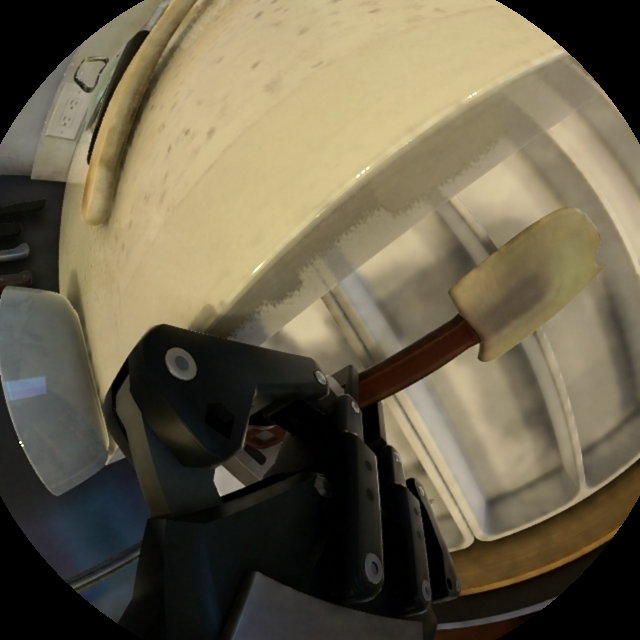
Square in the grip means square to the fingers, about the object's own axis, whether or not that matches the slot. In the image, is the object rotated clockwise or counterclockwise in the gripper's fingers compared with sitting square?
counterclockwise

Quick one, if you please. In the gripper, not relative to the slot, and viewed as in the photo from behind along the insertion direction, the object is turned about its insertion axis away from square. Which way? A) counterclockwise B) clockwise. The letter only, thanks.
A

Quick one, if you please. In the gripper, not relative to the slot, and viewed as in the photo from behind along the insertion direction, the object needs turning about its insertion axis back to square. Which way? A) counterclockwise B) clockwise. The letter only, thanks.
B

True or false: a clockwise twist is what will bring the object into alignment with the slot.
True

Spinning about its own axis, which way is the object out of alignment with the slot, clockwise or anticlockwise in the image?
It's out anticlockwise.

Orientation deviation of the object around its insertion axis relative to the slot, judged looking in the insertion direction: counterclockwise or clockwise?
counterclockwise

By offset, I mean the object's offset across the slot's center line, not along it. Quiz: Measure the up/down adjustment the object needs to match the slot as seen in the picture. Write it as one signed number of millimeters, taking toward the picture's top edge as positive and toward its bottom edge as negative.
-10.4 mm

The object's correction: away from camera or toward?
Away from the camera.
